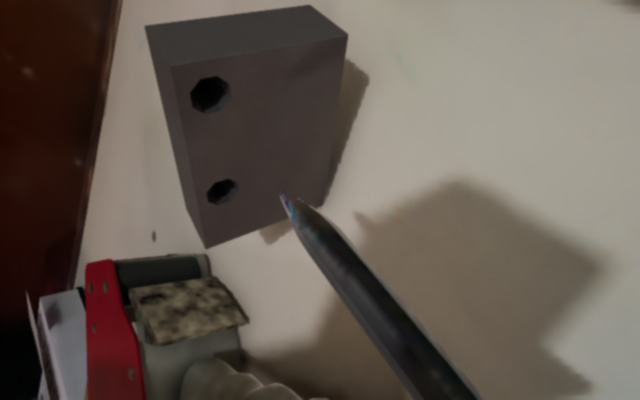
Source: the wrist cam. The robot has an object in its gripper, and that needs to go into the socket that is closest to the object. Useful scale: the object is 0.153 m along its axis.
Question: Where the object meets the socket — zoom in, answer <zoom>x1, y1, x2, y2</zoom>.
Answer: <zoom>130, 40, 390, 300</zoom>
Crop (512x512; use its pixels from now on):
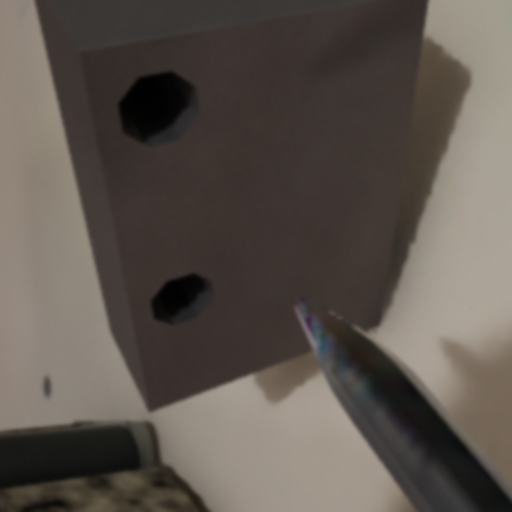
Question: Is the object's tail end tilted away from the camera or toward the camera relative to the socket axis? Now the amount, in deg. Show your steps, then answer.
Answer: If it were straight, the object would be seen about 52° from end-on
It's seen about 45° from end-on
Its tail end leans 52 - 45 = 7° toward the camera, so its leading end points away from the camera
Final answer: Toward, 7°
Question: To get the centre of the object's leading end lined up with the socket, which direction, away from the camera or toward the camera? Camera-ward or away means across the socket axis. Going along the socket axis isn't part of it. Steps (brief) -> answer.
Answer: Leading end at [299, 300], socket at [160, 110]
Gap along the axis ≈ 38.3 mm
Pushed straight in, it lands at [176, 125]
Its miss has a component of 22.1 px away from the camera
Scale that way ≈ 6.14 px/mm
Offset = 22.1 / 6.14 = 3.6 mm
Final answer: Toward
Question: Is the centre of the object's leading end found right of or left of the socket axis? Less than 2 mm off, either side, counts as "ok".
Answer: ok
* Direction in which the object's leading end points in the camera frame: [-0.53, -0.55, 0.65]
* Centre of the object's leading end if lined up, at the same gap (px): [283, 287]
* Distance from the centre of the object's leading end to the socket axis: 3.7 mm
